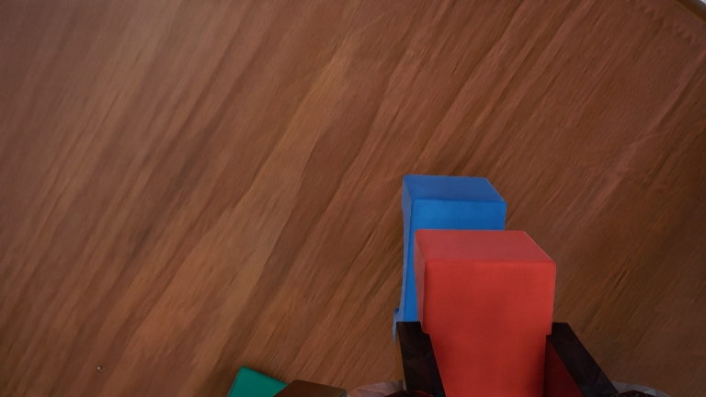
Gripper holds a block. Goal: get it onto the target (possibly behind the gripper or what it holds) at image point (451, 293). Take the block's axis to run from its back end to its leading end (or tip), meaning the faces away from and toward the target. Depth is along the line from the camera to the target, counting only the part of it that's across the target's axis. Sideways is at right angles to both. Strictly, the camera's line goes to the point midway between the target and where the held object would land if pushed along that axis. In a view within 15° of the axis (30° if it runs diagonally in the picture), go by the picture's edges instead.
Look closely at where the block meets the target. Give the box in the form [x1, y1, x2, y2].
[320, 77, 640, 397]
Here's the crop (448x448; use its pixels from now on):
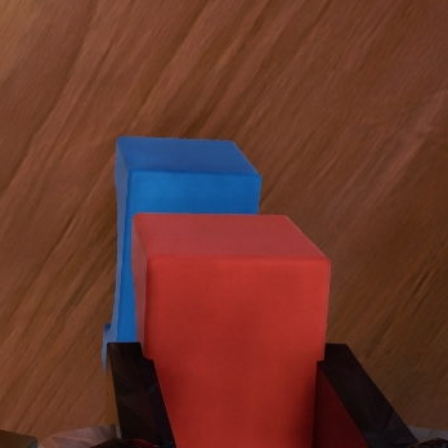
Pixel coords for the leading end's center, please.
(202, 362)
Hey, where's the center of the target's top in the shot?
(184, 303)
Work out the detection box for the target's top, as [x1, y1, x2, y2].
[111, 170, 264, 424]
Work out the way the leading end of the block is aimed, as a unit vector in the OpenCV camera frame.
[0.01, -0.20, 0.98]
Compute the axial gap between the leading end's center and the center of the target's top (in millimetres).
26.4 mm
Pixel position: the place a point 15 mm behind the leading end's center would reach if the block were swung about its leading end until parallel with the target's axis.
(217, 402)
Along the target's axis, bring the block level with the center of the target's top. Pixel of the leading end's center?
(181, 304)
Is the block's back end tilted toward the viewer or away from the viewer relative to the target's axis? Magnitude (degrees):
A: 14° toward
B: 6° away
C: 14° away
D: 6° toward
D
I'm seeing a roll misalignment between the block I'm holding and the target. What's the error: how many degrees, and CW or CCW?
2° CCW
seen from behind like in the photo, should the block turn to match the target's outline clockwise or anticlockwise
clockwise
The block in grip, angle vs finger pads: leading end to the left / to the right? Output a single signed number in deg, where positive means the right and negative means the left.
0
